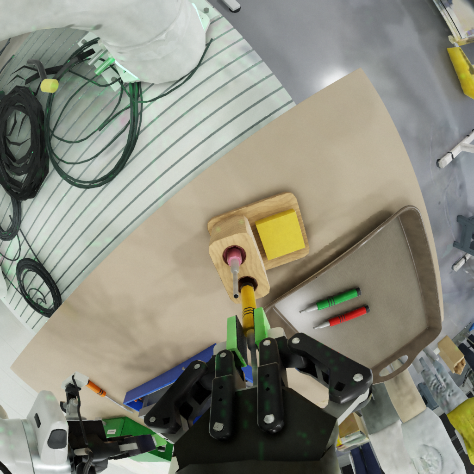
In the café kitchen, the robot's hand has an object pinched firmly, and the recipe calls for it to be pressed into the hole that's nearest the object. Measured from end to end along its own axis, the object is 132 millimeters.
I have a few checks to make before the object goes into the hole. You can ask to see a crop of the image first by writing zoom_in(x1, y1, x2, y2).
zoom_in(200, 240, 300, 340)
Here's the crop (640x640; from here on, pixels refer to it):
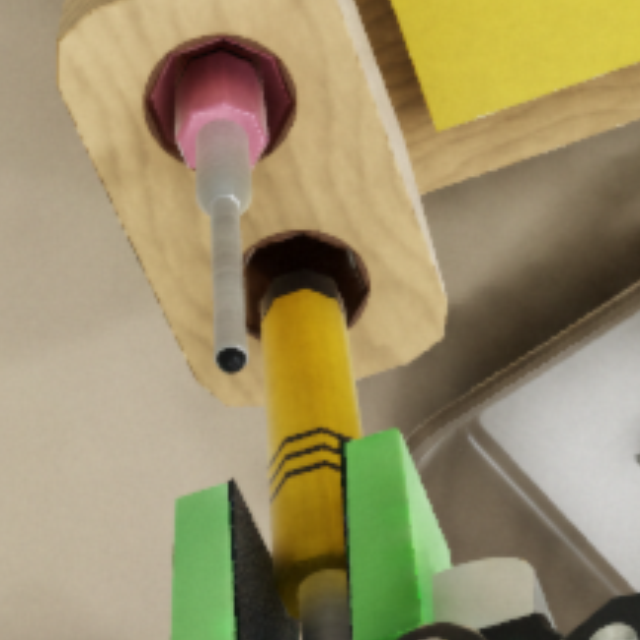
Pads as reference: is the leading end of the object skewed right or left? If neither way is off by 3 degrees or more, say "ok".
ok
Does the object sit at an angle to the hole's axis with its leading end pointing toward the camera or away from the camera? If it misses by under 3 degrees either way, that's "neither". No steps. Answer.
away
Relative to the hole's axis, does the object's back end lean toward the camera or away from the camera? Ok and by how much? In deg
toward, 4 degrees
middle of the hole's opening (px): (298, 290)
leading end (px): (301, 301)
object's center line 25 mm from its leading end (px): (309, 381)
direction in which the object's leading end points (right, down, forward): [-0.01, -0.31, 0.95]
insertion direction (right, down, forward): [-0.03, -0.37, 0.93]
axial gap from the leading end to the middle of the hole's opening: 0.0027 m
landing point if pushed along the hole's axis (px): (300, 292)
